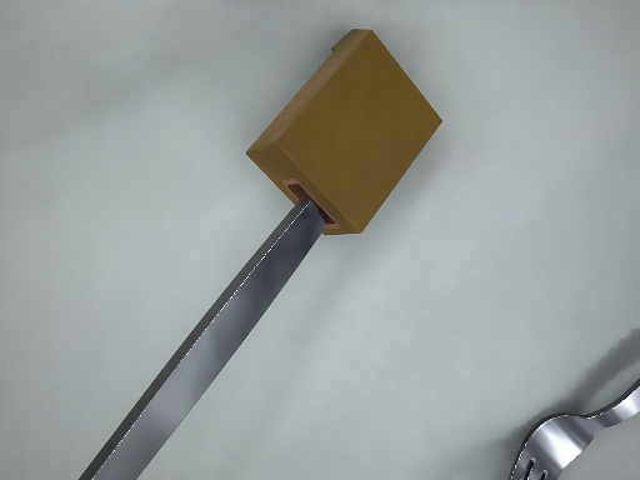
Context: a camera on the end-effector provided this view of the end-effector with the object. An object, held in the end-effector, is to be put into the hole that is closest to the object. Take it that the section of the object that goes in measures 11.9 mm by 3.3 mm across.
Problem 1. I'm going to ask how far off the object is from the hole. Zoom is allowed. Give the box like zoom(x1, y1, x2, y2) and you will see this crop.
zoom(170, 150, 400, 380)
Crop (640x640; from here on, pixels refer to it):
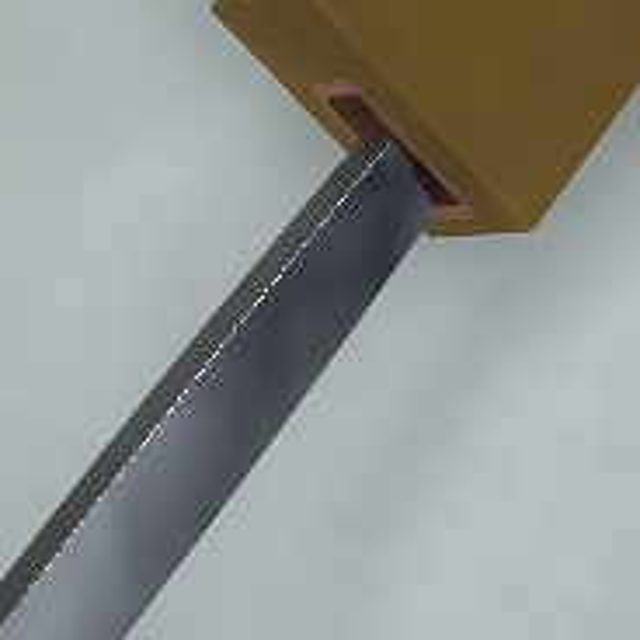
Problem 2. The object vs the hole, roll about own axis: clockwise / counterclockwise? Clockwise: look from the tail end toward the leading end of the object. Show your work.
Across its leading end, its midline runs from (379, 132) to (425, 208)
Matched to the hole, that would run from (364, 131) to (440, 210)
So it's rolled about 24° clockwise
So: clockwise
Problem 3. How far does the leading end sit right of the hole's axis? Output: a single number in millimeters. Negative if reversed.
1.8
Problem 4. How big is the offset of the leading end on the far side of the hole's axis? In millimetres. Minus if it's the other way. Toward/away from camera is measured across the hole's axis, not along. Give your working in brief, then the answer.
Leading end at (402, 171), hole at (392, 152)
Gap along the axis ≈ 5.2 mm
Pushed straight in, it lands at (436, 128)
Its miss has a component of 45.6 px closer to the camera
Scale that way ≈ 4.45 px/mm
Offset = 45.6 / 4.45 = 10.2 mm
So: -10.2
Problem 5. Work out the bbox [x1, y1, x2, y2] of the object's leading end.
[366, 128, 438, 212]
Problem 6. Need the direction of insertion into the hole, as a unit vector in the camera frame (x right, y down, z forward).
[0.56, -0.75, 0.36]
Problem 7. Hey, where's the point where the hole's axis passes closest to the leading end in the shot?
(360, 192)
